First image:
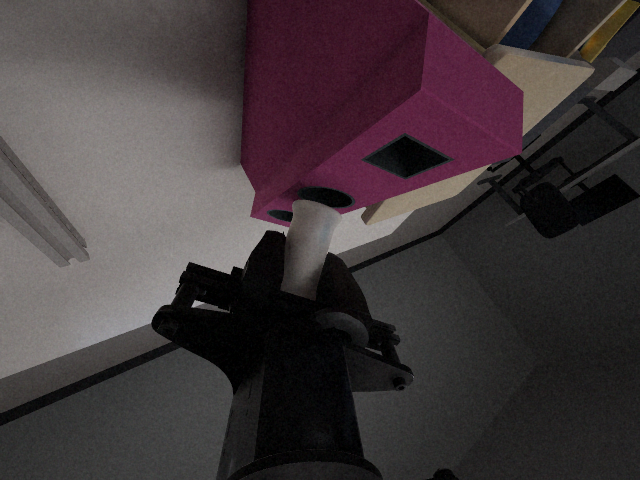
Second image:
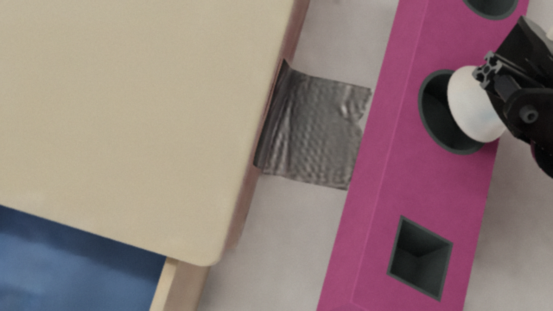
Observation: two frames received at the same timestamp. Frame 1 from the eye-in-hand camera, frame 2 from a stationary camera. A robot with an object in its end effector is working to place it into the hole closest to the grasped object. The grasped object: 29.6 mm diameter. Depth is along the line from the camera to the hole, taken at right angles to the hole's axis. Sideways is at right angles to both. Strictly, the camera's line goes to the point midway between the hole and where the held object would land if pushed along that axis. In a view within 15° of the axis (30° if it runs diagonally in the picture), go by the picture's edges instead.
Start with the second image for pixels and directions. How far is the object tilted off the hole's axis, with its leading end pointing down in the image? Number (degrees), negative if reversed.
-3.3

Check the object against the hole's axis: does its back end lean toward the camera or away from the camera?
away

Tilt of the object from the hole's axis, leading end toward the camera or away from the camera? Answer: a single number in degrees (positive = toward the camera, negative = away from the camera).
+6.7

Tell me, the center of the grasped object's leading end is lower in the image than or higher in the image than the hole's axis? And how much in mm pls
lower, 1.3 mm

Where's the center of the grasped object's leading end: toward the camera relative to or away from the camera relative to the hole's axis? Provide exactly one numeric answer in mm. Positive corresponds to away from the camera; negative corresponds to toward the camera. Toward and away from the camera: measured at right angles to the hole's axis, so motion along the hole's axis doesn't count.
+3.3
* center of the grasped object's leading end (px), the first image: (317, 210)
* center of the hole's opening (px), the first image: (326, 198)
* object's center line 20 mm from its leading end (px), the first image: (307, 243)
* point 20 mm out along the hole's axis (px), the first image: (320, 231)
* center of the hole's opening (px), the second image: (454, 111)
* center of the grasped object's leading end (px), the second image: (475, 104)
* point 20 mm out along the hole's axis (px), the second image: (488, 94)
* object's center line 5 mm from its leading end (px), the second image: (484, 100)
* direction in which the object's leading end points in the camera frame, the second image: [-0.61, 0.29, 0.74]
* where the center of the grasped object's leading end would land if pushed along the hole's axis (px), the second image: (462, 111)
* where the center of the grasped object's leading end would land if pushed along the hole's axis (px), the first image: (320, 197)
